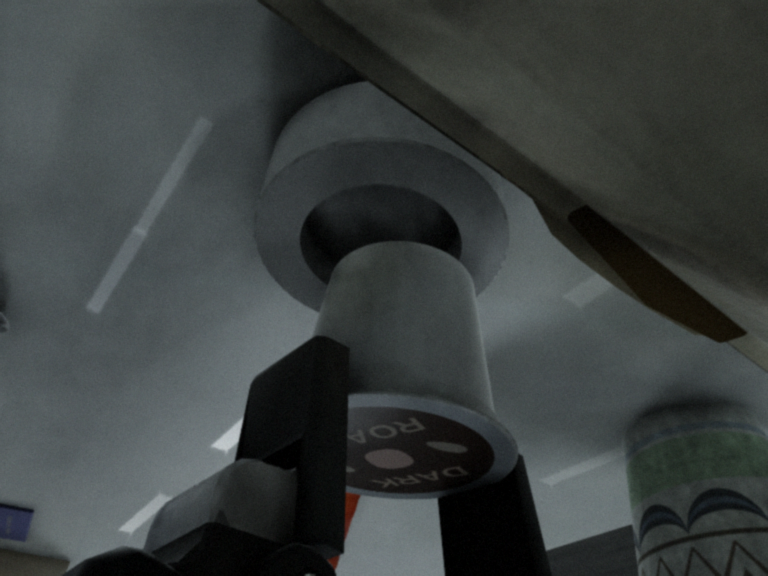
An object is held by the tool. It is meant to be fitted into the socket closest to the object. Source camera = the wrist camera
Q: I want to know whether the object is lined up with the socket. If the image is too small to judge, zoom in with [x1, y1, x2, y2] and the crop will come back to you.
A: [210, 130, 620, 540]
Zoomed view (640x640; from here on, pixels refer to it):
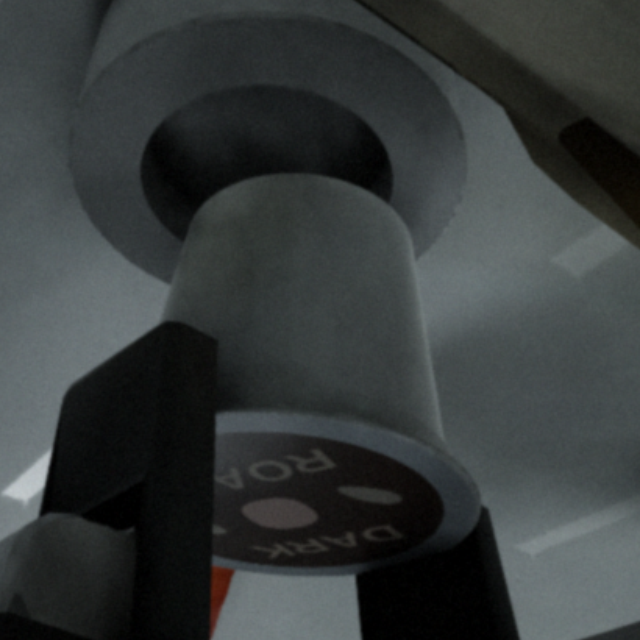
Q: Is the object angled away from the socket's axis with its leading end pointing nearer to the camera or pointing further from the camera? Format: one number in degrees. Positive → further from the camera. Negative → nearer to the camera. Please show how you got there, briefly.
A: Leading end at (299, 250)
30 mm back along its center line: (287, 412)
If it were straight, that would be at (295, 408)
The difference has a component of 5.0 px further from the camera
At about 3.78 px/mm, that's 5.0 / 3.78 = 1.3 mm
Its tail end leans asin(1.3 / 30) = 2° that way, so its leading end points nearer to the camera
=> -2
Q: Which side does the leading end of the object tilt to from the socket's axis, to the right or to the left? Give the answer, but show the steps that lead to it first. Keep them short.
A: Leading end at (299, 250)
30 mm back along its center line: (287, 412)
If it were straight, that would be at (295, 408)
The difference has a component of 7.4 px to the left
At about 7.06 px/mm, that's 7.4 / 7.06 = 1.0 mm
Its tail end leans asin(1.0 / 30) = 2° that way, so its leading end points to the right
=> Right
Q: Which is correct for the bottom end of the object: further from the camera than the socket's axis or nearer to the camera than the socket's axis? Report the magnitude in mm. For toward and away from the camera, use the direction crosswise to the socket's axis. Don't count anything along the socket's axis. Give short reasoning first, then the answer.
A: Leading end at (299, 250), socket at (266, 185)
Gap along the axis ≈ 4.0 mm
Pushed straight in, it lands at (299, 233)
Its miss has a component of 46.0 px further from the camera
Scale that way ≈ 4.33 px/mm
Offset = 46.0 / 4.33 = 10.6 mm
=> Further, 10.6 mm
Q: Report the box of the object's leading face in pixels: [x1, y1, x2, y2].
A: [187, 171, 413, 316]
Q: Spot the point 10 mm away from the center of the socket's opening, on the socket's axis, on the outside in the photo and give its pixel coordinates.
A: (263, 231)
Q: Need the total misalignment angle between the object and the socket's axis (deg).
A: 3°
